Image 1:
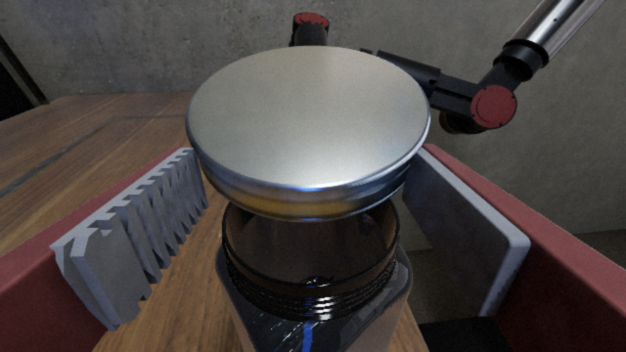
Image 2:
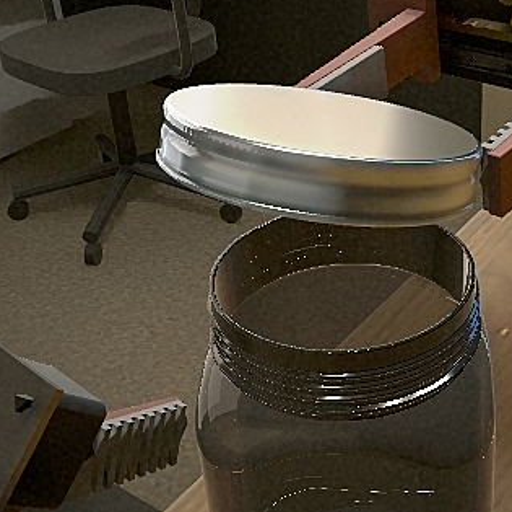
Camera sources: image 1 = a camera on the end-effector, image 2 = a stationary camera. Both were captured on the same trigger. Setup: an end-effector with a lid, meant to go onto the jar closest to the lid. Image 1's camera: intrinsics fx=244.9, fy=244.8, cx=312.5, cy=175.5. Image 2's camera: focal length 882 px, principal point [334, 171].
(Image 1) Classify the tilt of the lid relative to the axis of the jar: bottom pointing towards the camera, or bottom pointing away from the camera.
Away
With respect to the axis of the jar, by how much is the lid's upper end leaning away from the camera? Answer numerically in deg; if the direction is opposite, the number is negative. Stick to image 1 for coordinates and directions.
-17
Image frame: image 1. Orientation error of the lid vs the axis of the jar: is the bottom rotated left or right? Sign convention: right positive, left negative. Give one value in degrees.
1
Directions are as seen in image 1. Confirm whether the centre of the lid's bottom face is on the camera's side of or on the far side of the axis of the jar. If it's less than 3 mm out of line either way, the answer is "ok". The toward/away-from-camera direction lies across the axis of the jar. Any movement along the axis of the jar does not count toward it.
Far side
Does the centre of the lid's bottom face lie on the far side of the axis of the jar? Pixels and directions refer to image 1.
Yes
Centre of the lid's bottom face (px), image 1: [310, 130]
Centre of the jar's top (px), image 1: [310, 207]
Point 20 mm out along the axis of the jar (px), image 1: [310, 169]
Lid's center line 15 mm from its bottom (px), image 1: [309, 97]
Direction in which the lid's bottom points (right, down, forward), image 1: [0.02, 0.64, 0.77]
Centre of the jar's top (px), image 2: [341, 269]
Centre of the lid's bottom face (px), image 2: [316, 174]
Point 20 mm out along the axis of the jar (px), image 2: [338, 207]
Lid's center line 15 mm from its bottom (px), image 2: [324, 119]
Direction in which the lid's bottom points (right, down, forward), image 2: [-0.15, 0.96, 0.25]
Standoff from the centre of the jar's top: 33.5 mm
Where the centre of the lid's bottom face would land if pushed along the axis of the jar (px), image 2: [324, 280]
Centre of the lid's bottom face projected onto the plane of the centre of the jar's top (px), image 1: [311, 197]
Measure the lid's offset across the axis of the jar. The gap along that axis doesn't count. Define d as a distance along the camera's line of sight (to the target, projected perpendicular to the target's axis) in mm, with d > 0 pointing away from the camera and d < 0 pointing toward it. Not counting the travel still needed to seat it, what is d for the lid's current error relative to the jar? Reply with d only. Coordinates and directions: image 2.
-5.3
